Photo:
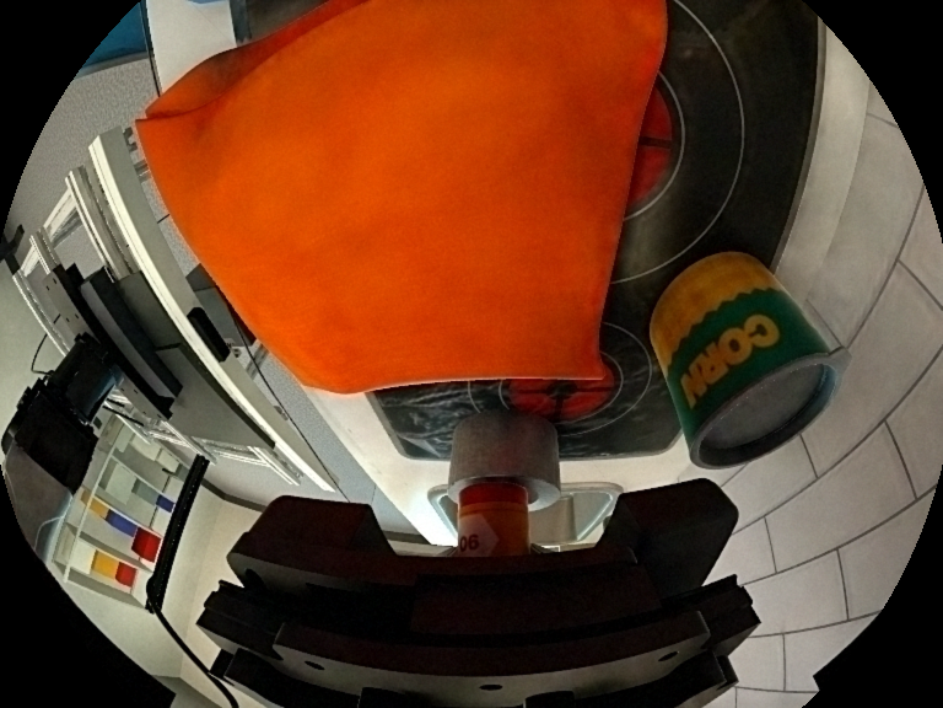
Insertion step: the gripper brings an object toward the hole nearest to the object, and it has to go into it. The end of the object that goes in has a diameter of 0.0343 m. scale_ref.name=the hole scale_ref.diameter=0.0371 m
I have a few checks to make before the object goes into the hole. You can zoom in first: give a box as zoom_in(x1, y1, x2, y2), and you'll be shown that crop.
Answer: zoom_in(410, 370, 600, 560)
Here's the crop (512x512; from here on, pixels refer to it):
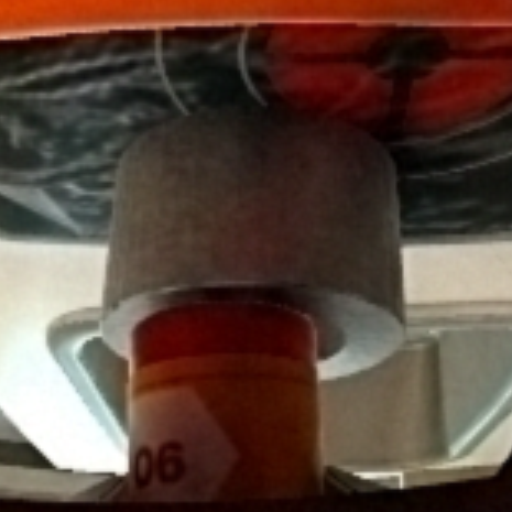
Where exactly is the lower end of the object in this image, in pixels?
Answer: [222, 327]
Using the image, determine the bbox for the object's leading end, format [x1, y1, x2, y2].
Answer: [131, 295, 312, 355]
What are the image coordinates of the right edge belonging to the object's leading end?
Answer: [314, 323]
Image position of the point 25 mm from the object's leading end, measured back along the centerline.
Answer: [225, 458]
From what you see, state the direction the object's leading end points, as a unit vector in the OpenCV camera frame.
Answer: [0.00, -0.73, 0.68]
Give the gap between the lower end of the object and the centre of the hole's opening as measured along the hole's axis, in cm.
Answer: 0.15 cm
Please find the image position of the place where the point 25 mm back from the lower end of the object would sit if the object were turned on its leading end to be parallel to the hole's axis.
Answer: [215, 457]
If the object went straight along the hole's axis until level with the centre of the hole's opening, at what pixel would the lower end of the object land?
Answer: [222, 320]
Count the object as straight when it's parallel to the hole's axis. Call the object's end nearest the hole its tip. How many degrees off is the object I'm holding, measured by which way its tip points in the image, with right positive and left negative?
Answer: -4°
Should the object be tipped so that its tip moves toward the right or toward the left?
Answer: Its tip should move toward the right.
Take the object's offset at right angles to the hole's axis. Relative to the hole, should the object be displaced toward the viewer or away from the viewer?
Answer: Away from the viewer
